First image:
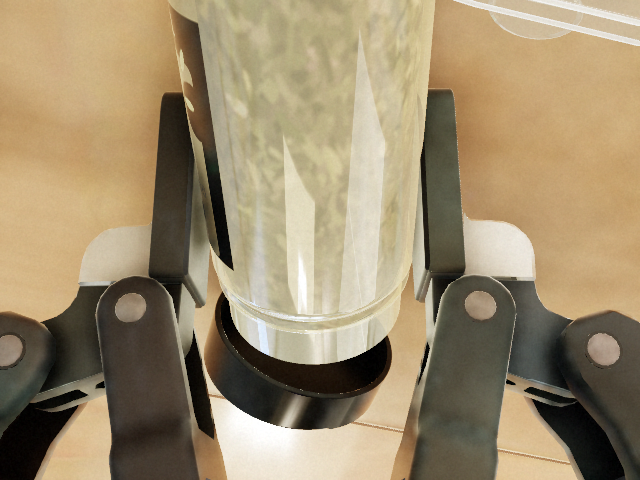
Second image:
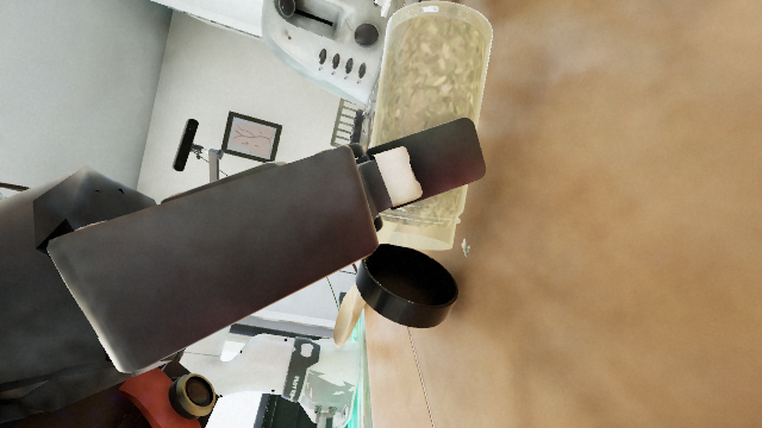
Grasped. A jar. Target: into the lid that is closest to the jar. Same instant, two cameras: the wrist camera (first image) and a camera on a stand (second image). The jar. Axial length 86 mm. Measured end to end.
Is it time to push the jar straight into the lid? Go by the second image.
No. Swing the jar's rear end 14° right and 15° closer to the camera, pivoting on its leading end. Shift the jar 6.7 mm right. Then guide it straight in.
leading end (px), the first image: [315, 298]
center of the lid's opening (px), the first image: [306, 327]
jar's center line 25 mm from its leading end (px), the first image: [311, 209]
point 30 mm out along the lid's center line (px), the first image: [346, 226]
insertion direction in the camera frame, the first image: [-0.31, 0.80, 0.51]
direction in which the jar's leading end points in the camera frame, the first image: [0.03, 0.77, 0.64]
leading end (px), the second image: [407, 239]
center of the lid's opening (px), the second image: [410, 271]
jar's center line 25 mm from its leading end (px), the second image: [416, 180]
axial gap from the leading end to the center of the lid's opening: 13.8 mm
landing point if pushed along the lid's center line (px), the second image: [396, 265]
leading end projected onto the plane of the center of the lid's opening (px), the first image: [297, 342]
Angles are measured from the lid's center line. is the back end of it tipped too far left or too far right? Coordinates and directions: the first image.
left
